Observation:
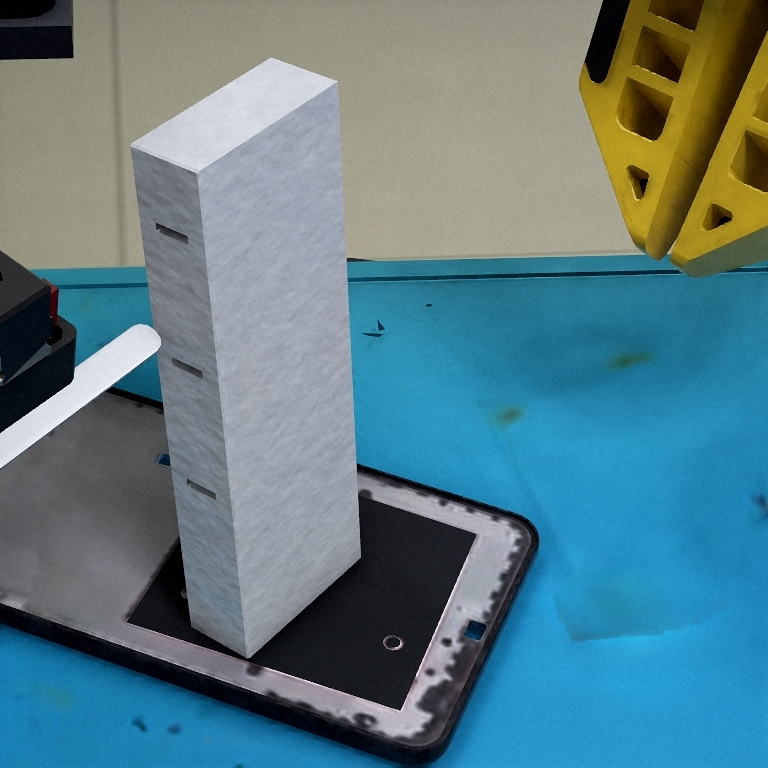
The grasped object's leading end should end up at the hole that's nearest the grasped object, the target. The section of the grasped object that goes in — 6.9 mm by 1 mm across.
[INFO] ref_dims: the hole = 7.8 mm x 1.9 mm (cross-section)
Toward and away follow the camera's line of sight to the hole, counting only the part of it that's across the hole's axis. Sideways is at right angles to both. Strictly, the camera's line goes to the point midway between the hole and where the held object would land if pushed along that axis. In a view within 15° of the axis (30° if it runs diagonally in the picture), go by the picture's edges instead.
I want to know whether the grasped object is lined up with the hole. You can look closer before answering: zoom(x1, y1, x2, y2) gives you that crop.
zoom(20, 250, 230, 460)
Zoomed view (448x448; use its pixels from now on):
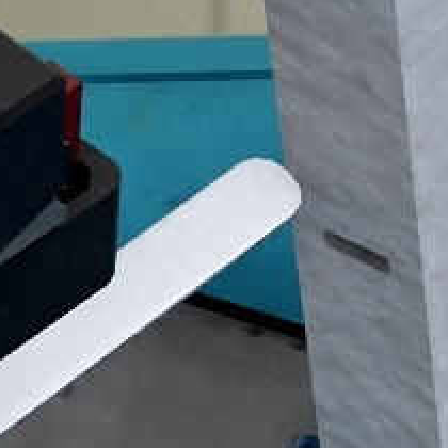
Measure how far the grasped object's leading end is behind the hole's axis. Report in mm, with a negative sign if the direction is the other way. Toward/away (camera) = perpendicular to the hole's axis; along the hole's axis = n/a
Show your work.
Leading end at (288, 174), hole at (357, 252)
Gap along the axis ≈ 0.4 mm
Pushed straight in, it lands at (291, 171)
Its miss has a component of 5.6 px away from the viewer
Scale that way ≈ 6.22 px/mm
Offset = 5.6 / 6.22 = 0.9 mm
So: +0.9
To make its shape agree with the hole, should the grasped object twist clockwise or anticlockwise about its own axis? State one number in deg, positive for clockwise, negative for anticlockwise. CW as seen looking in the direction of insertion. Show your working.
Across its leading end, its midline runs from (265, 150) to (311, 197)
Matched to the hole, that would run from (263, 162) to (313, 185)
So it's rolled about 31° clockwise
So: -31
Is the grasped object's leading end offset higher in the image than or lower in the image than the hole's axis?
Higher
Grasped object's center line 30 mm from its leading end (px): (47, 351)
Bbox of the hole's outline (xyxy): [323, 228, 391, 276]
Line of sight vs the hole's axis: 56 deg
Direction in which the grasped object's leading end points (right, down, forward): [0.61, -0.52, 0.61]
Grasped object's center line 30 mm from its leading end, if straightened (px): (45, 346)
